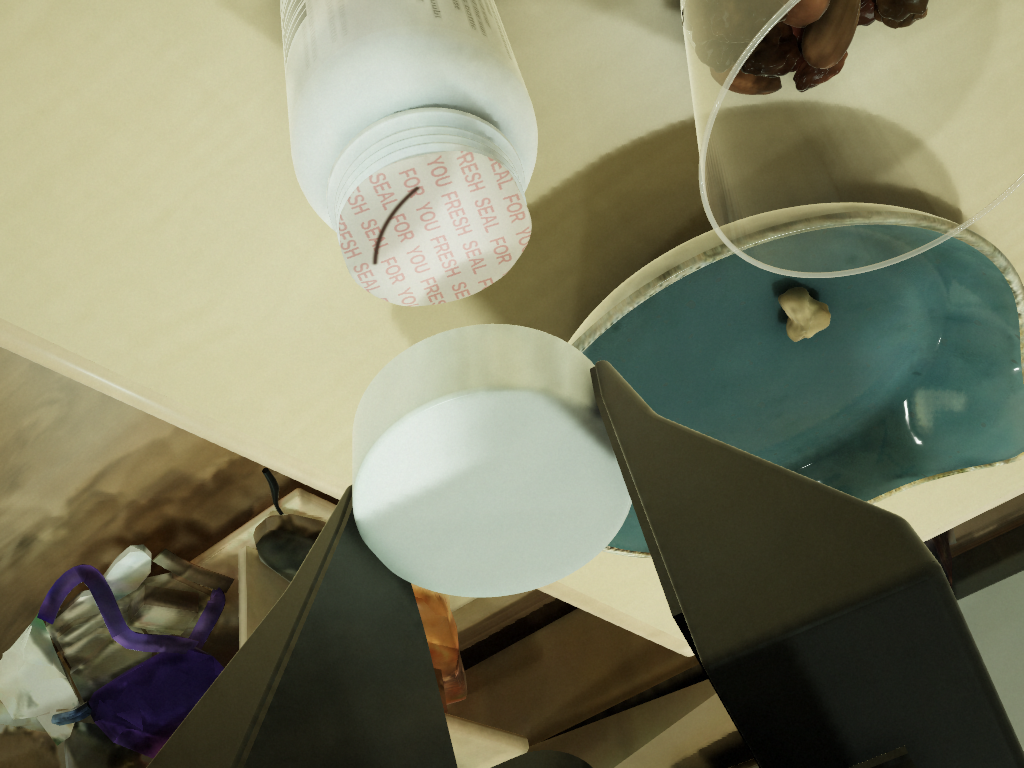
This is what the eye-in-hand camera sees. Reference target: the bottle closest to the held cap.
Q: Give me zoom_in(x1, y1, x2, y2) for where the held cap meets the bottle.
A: zoom_in(220, 0, 800, 580)
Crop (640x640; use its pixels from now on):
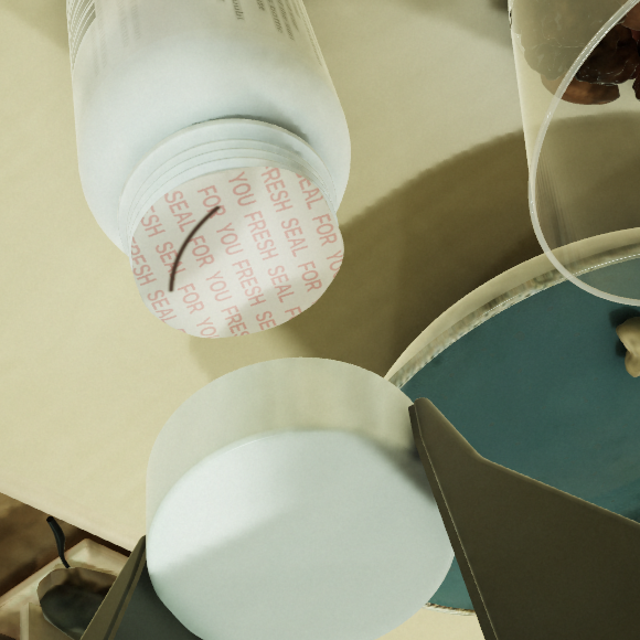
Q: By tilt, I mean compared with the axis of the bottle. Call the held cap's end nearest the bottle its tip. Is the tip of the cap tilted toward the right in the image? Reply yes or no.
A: yes
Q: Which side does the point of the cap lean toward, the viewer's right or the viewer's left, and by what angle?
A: The viewer's right, 2°
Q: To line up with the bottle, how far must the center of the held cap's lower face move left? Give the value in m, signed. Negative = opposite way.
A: 0.000
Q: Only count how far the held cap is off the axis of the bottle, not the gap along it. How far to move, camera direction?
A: 10 mm toward the camera.
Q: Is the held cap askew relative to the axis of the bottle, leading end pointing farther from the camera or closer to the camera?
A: farther
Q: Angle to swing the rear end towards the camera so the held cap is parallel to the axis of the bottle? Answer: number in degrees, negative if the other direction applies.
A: -14
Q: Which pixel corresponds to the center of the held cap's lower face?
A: (292, 479)
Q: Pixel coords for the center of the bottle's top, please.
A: (241, 260)
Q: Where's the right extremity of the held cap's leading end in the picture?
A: (434, 450)
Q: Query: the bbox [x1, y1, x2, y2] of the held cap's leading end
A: [146, 356, 434, 584]
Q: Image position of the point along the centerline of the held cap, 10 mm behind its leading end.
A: (299, 522)
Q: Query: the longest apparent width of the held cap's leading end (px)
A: 290
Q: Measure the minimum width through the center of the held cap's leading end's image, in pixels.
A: 225
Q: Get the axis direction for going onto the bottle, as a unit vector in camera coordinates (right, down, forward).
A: [-0.19, -0.75, 0.64]
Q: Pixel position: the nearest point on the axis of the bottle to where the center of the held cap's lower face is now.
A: (280, 439)
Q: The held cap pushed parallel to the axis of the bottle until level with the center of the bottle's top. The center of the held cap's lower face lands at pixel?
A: (253, 301)
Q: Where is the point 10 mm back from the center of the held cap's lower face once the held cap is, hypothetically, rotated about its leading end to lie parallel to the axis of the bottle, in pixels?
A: (304, 532)
